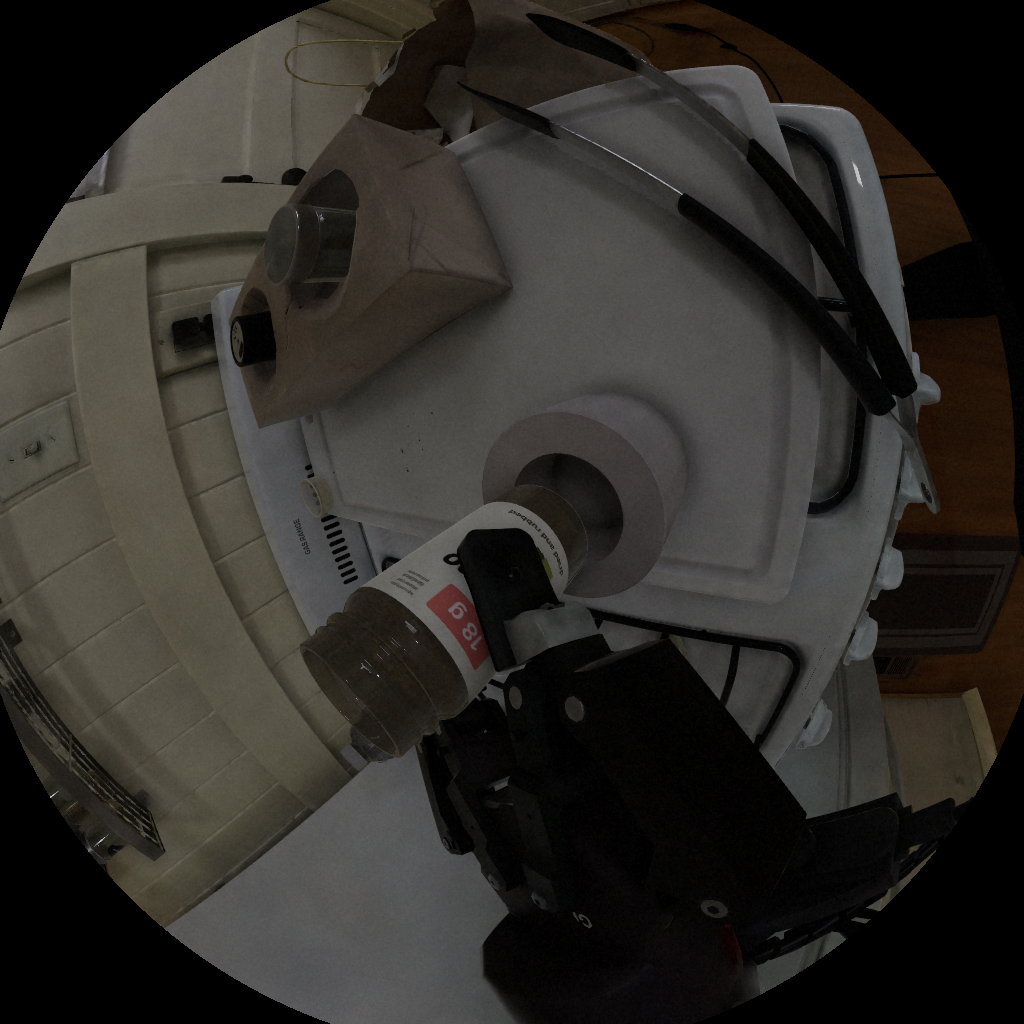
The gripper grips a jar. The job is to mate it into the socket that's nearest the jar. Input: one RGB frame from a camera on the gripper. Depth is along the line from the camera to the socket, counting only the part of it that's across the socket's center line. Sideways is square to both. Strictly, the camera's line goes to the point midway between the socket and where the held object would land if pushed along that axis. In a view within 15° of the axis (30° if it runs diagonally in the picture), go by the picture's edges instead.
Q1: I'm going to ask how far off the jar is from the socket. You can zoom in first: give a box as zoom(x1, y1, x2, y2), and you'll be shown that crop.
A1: zoom(320, 320, 750, 750)
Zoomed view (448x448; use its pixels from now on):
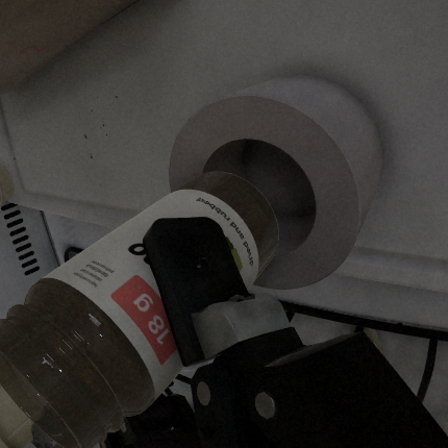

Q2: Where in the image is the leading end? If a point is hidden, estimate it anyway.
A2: (229, 222)

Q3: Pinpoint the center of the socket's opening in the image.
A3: (254, 200)

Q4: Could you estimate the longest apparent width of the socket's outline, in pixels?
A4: 127 px

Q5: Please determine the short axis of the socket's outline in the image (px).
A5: 104 px

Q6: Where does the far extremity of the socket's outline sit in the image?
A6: (219, 232)

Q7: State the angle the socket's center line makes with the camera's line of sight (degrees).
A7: 36°

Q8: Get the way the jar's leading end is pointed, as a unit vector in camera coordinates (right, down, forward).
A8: [0.53, -0.40, 0.75]

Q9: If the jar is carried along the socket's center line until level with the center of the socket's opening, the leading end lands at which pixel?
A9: (230, 220)

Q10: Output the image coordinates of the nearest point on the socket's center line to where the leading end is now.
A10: (253, 202)

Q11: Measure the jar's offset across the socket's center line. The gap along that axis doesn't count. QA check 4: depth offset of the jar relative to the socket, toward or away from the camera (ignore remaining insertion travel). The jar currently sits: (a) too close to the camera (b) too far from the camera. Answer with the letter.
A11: b

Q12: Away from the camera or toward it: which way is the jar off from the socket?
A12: away

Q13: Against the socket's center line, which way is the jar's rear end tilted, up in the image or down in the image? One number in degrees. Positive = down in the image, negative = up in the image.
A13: 0
